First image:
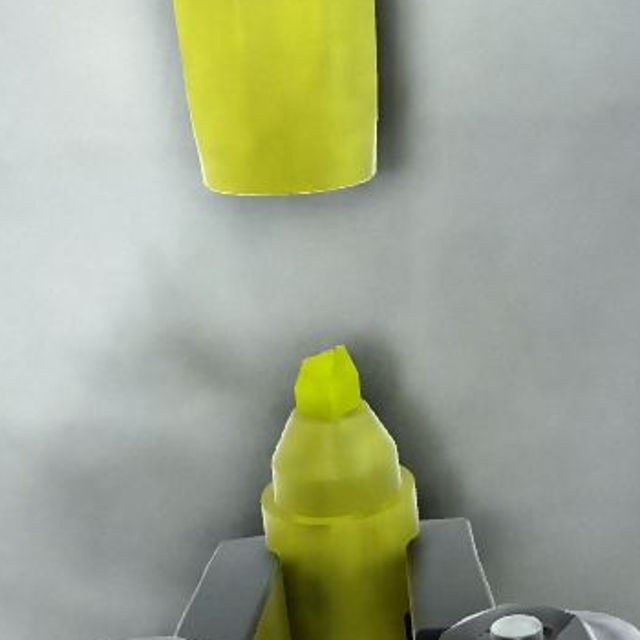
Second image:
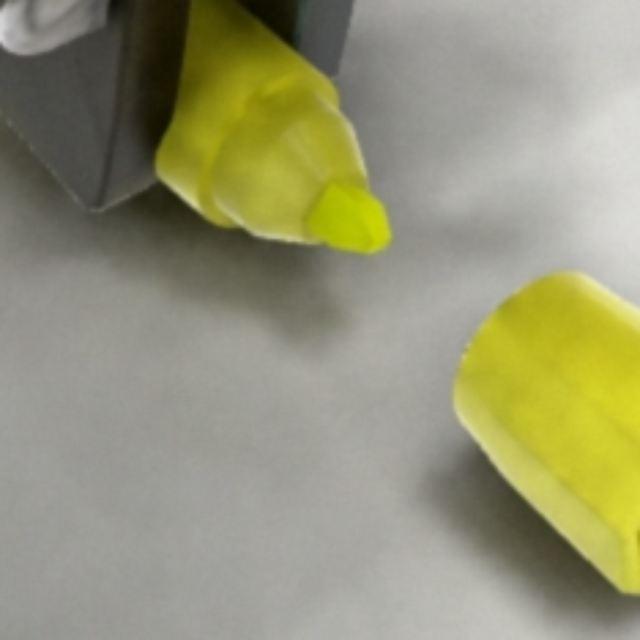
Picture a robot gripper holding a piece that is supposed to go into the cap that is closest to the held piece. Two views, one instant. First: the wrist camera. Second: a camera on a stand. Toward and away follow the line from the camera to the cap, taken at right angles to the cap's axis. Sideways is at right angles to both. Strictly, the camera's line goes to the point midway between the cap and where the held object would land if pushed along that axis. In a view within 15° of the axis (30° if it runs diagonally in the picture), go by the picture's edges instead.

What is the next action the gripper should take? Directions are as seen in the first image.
It's lined up and straight, so slide it straight in.
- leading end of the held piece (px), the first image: (326, 343)
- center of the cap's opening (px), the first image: (291, 179)
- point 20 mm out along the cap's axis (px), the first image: (309, 375)
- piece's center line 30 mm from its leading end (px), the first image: (355, 609)
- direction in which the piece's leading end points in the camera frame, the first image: [-0.06, -0.96, -0.28]
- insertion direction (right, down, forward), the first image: [-0.04, -0.96, -0.29]
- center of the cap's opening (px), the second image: (526, 350)
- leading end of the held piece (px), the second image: (383, 250)
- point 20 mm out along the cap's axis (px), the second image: (377, 220)
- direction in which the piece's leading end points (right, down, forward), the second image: [0.62, 0.56, -0.55]
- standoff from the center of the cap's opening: 16.7 mm
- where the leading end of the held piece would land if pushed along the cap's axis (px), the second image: (508, 360)
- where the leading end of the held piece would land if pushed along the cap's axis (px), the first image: (311, 178)
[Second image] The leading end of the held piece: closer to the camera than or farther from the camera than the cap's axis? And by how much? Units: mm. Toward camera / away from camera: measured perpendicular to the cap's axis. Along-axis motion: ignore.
closer, 1.1 mm
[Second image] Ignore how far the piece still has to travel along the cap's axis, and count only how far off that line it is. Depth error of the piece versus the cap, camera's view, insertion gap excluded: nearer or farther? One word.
nearer
